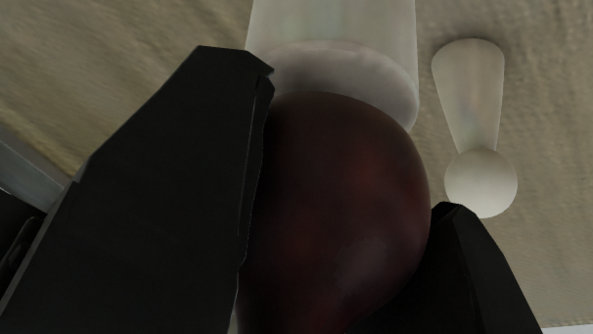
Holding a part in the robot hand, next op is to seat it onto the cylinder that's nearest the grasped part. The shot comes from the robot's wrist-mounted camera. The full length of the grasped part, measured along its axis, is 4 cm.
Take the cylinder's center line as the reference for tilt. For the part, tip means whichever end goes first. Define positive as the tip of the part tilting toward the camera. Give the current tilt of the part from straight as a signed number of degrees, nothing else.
-5
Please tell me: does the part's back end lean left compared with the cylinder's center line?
Yes
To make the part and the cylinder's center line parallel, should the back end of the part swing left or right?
Right
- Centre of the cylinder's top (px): [326, 113]
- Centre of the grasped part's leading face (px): [326, 157]
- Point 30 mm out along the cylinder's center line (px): [314, 291]
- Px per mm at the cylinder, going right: 6.3
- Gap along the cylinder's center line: 8.5 mm
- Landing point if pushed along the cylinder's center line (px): [329, 114]
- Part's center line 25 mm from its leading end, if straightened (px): [316, 318]
